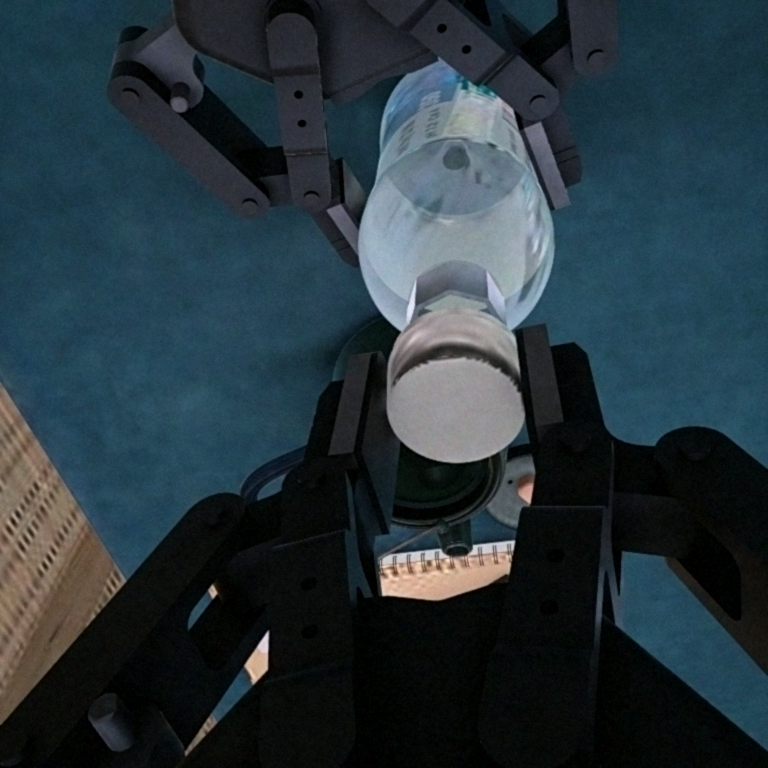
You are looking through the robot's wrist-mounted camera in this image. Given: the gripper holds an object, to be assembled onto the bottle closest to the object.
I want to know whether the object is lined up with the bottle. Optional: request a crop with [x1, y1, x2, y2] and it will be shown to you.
[300, 230, 540, 470]
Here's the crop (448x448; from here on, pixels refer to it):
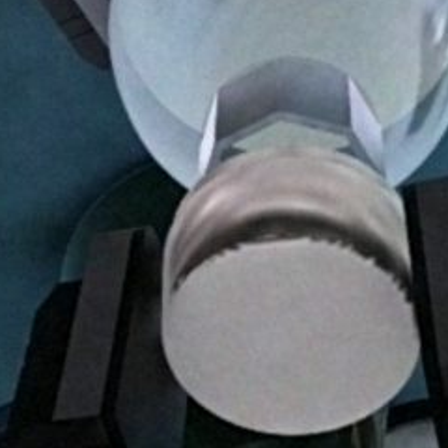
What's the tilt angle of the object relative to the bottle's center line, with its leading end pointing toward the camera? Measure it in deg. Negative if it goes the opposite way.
+1
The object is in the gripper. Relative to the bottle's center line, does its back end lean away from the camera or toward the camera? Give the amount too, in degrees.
away, 1 deg
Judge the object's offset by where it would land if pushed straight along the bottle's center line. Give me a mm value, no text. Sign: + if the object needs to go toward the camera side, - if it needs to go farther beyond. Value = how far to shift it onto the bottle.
-3.9
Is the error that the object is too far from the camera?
No
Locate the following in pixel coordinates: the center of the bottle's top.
(290, 194)
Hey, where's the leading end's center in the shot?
(291, 246)
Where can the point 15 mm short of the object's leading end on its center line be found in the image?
(291, 320)
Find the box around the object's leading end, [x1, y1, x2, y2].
[171, 143, 413, 340]
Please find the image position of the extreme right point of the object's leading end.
(413, 245)
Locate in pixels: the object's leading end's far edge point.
(291, 341)
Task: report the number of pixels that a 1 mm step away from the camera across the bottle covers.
6.3
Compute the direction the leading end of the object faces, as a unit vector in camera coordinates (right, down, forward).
[0.06, -0.59, 0.80]
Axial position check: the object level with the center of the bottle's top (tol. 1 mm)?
no
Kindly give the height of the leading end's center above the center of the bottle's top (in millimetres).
18.1 mm
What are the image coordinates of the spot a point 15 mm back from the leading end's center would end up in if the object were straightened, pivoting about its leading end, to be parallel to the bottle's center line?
(291, 318)
